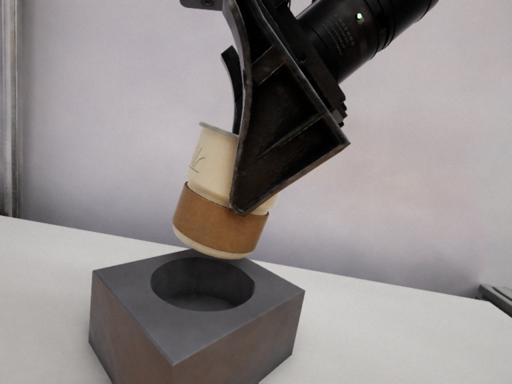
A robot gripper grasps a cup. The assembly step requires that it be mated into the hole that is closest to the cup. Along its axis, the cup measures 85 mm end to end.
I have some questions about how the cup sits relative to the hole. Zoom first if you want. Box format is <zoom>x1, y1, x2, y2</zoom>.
<zoom>100, 110, 320, 330</zoom>
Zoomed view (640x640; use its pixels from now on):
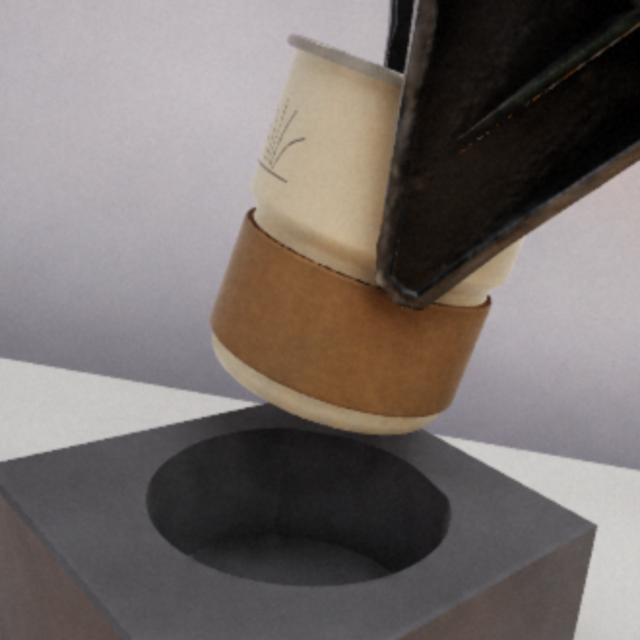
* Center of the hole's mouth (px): (304,493)

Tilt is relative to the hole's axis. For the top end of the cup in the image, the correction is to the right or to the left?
left

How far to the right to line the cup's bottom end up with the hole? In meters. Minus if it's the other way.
-0.001

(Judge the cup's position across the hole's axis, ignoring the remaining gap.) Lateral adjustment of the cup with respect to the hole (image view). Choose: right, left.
Left
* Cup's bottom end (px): (324,379)

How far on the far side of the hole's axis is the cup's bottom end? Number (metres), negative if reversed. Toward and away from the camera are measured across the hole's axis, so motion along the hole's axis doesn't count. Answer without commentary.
+0.031
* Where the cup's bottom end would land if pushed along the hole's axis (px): (316,437)
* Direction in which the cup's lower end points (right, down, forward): [-0.36, 0.92, 0.14]
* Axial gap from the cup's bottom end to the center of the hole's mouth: 0.017 m
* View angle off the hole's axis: 60.8°
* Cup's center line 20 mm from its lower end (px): (349,314)
